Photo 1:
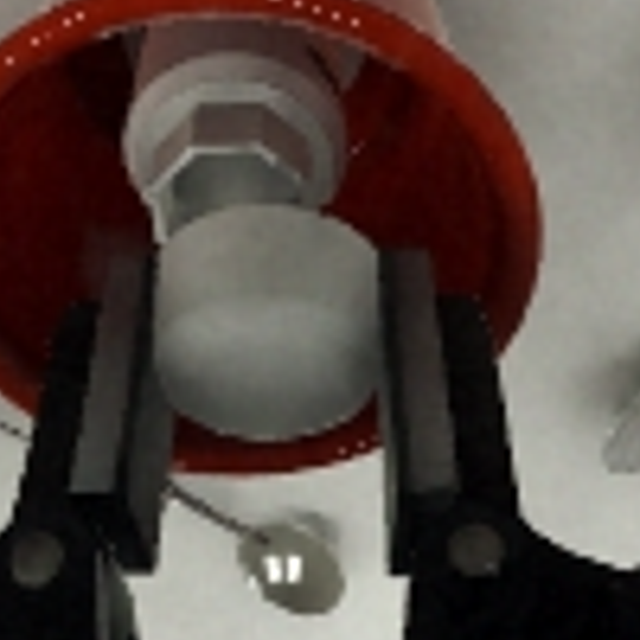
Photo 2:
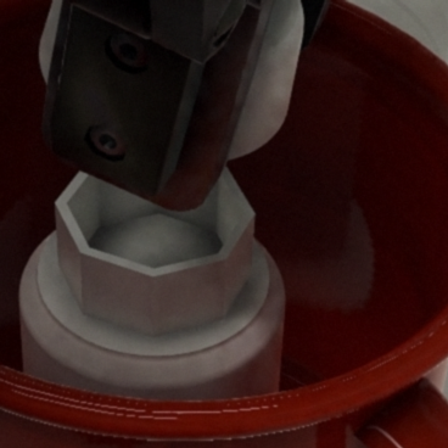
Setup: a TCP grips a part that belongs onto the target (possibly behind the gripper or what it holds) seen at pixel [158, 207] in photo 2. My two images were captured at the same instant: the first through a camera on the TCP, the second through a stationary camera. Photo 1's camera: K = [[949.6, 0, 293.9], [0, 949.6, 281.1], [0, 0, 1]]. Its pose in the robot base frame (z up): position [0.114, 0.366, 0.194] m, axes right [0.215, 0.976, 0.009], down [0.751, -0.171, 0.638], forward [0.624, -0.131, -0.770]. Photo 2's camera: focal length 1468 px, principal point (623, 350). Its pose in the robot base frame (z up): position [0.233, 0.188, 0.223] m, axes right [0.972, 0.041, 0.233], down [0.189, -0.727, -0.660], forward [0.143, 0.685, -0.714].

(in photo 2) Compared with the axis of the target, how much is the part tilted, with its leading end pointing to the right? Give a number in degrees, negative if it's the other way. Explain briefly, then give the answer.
Leading end at (168, 72)
10 mm back along its center line: (182, 16)
If it were straight, that would be at (169, 9)
The difference has a component of 13.3 px to the right
At about 8.21 px/mm, that's 13.3 / 8.21 = 1.6 mm
Its back end leans asin(1.6 / 10) = 9° that way, so its leading end points to the left
Answer: -9

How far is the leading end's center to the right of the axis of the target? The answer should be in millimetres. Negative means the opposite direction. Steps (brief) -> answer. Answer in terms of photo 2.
Leading end at (168, 72), target at (158, 207)
Gap along the axis ≈ 19.2 mm
Pushed straight on, it lands at (166, 179)
Its miss has a component of 8.4 px to the right
Scale that way ≈ 7.46 px/mm
Offset = 8.4 / 7.46 = 1.1 mm
Answer: 1.1

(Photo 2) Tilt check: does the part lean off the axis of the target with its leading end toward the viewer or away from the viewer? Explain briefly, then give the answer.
Leading end at (168, 72)
10 mm back along its center line: (182, 16)
If it were straight, that would be at (169, 9)
The difference has a component of 4.6 px toward the viewer
At about 4.74 px/mm, that's 4.6 / 4.74 = 1.0 mm
Its back end leans asin(1.0 / 10) = 6° that way, so its leading end points away from the viewer
Answer: away

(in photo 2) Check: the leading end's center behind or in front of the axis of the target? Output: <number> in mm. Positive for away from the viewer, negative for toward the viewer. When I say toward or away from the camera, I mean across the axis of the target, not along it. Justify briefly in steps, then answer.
Photo 2: leading end at (168, 72), target at (158, 207)
Photo 1: leading end at (269, 286), target at (233, 214)
Let g be the gap along the axis, d the offset away from photo 2's camera, and s the offset to the right in photo 2
s ≈ 1.1 mm
In photo 2 it looks 17.9 mm out along the axis: 0.73 g + 0.69 d = 17.9
In photo 1 it looks 9.5 mm out along the axis: 0.58 g - 0.43 d + 0.69 s = 9.5
Solving: g = 19.2 mm, d = 5.6 mm
Answer: 5.6
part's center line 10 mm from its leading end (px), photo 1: (267, 346)
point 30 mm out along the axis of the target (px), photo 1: (224, 349)
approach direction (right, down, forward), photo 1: [-0.01, -0.64, 0.77]
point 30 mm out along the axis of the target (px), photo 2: (159, 31)
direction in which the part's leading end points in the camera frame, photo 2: [-0.40, 0.57, 0.71]
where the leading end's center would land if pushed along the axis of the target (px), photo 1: (270, 206)
